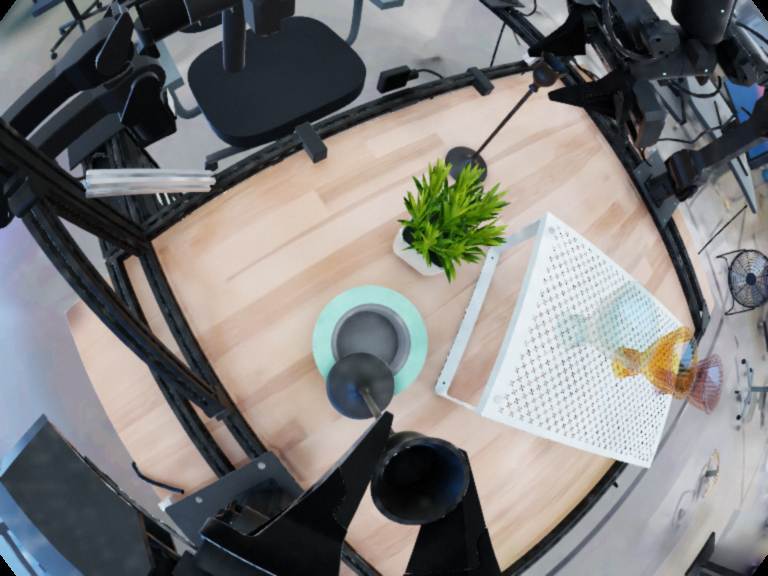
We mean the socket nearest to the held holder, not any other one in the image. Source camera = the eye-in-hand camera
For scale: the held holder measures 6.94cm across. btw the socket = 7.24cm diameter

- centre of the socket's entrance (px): (371, 343)
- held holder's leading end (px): (360, 386)
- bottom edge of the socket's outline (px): (371, 378)
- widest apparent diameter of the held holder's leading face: 68 px
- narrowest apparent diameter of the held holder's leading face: 66 px
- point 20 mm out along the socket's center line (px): (374, 343)
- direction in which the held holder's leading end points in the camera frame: [-0.16, 0.16, 0.98]
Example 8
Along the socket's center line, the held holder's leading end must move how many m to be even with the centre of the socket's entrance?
Unclear from nearly end-on: about 0.0000 to 0.0210 m. A side view would help.
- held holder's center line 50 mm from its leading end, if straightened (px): (367, 394)
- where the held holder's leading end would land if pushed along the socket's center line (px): (360, 385)
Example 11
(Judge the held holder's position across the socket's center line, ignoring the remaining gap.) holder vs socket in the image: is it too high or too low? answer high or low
low
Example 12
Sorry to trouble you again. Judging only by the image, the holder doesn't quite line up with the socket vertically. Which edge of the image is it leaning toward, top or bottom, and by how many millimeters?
Bottom, 43.3 mm
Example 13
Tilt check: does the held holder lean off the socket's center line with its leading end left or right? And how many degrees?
right, 2°
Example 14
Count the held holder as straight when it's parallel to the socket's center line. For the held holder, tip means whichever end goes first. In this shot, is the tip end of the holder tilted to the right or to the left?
It's tilted to the right.
